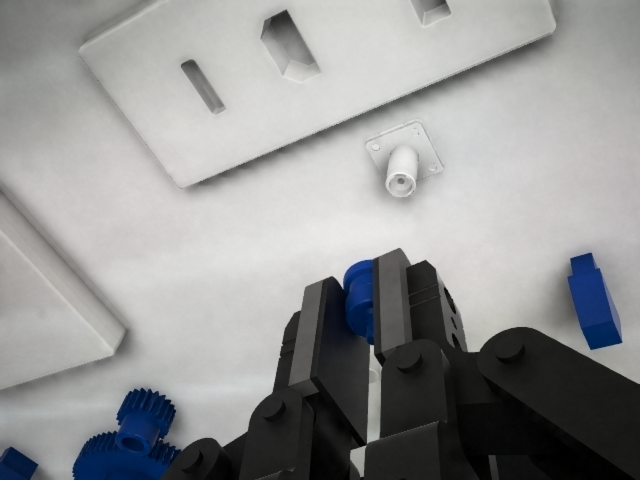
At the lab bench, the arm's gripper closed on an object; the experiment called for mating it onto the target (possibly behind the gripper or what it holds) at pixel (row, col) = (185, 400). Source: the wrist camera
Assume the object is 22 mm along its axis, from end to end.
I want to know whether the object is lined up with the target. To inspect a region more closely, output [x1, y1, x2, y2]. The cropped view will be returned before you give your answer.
[270, 70, 550, 350]
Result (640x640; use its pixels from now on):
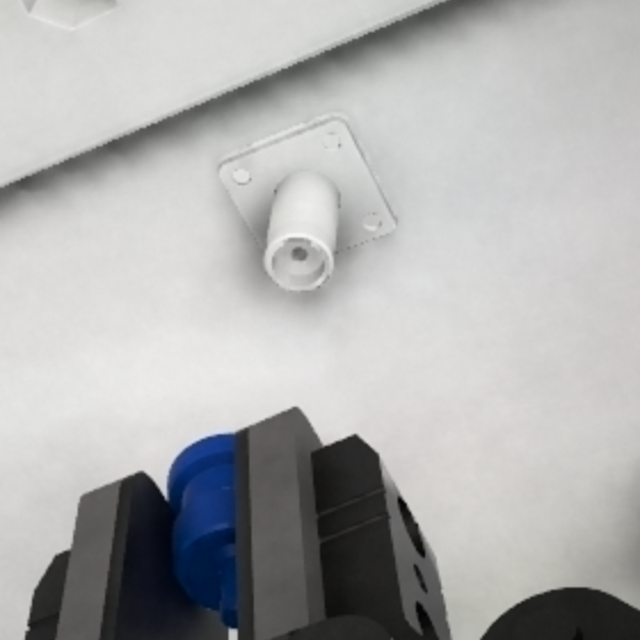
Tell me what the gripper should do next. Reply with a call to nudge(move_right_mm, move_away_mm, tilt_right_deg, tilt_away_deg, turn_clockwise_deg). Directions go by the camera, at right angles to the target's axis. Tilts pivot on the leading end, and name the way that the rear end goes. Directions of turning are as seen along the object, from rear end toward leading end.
nudge(3.9, -12.5, -8, 1, 0)
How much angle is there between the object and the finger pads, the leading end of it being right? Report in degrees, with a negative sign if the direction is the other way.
0
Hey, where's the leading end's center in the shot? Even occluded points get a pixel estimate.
[230, 479]
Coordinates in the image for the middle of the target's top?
[297, 264]
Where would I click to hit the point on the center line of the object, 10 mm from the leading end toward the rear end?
[234, 540]
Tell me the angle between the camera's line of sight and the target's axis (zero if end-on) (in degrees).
33
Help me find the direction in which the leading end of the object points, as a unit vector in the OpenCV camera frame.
[0.02, -0.60, 0.80]
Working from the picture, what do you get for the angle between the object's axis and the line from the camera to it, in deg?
41
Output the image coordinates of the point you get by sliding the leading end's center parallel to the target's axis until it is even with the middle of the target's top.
[253, 343]
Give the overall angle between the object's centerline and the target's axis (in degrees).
8
